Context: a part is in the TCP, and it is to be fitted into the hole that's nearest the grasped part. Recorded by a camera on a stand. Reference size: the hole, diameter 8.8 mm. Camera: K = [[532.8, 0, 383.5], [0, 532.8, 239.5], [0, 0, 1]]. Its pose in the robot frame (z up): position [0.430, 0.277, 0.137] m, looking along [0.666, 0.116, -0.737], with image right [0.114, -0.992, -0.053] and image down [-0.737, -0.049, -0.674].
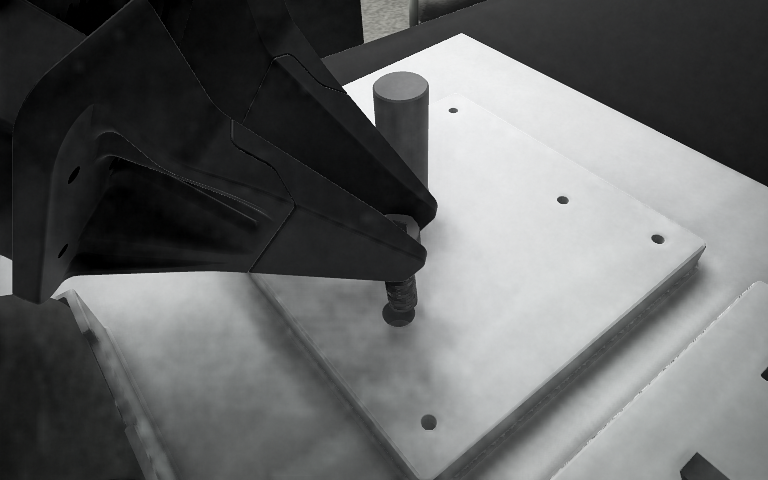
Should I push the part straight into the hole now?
Not yet. Tilt the part's upper end 3° to the right, pivoting on its leading end. Move the part 1.4 mm to the left and 3.1 mm toward the viewer. Then push it straight in.
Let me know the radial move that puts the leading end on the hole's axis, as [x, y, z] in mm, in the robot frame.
[-3.3, 1.0, 0.0]
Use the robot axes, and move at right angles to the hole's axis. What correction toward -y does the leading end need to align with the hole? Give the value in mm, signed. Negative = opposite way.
-1.0
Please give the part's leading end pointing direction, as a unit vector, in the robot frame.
[0.00, -0.06, -1.00]
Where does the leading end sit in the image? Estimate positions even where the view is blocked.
(403, 301)
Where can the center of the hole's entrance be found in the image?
(398, 312)
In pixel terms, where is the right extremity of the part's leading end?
(417, 300)
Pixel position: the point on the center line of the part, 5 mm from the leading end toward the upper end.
(401, 290)
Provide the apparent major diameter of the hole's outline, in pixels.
32
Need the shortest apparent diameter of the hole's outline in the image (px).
27
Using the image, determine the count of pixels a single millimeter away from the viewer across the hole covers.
3.0
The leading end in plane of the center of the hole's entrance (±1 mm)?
Yes
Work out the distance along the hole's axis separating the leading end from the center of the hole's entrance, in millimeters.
0.9
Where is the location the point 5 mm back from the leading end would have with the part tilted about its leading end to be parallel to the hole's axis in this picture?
(402, 290)
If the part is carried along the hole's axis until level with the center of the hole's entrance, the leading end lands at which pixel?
(403, 303)
